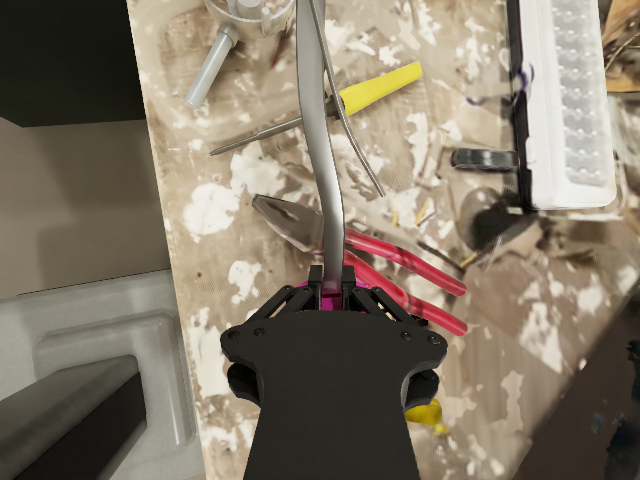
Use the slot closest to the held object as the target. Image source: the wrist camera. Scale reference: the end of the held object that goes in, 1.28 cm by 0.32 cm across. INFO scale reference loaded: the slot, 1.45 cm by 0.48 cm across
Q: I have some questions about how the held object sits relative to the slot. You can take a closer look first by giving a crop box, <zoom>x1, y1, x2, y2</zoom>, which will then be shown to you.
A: <zoom>300, 220, 400, 320</zoom>
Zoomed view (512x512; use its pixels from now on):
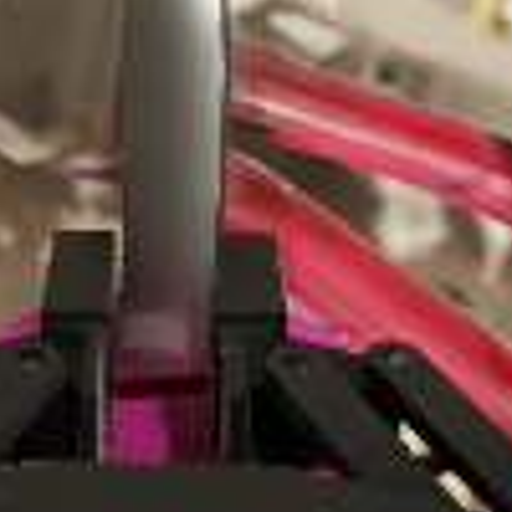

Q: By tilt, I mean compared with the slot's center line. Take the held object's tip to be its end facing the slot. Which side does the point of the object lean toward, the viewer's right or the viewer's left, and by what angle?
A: The viewer's right, 3°

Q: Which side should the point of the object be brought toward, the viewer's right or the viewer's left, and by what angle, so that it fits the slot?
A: The viewer's left, 3°

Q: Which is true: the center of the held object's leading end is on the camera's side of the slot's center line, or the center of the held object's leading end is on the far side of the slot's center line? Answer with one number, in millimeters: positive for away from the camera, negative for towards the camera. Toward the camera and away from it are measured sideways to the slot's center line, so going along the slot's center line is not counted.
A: -4

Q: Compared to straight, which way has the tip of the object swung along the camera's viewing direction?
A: Away from the camera

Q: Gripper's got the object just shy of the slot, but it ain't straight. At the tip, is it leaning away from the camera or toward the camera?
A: Away

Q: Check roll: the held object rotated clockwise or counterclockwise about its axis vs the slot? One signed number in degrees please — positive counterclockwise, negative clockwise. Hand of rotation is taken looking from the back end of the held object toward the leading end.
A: -14

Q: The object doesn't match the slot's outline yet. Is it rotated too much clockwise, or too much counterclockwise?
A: It's rotated too much clockwise.

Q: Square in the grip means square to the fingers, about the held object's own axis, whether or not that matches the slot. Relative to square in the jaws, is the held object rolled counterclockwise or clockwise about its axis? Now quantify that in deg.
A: clockwise, 4 deg

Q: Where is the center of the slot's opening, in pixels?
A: (165, 386)

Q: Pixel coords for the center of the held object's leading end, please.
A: (166, 365)

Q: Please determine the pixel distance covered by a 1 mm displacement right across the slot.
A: 7.7

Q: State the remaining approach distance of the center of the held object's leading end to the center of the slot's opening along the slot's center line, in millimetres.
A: 5 mm

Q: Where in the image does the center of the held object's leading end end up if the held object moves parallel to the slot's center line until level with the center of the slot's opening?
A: (166, 402)
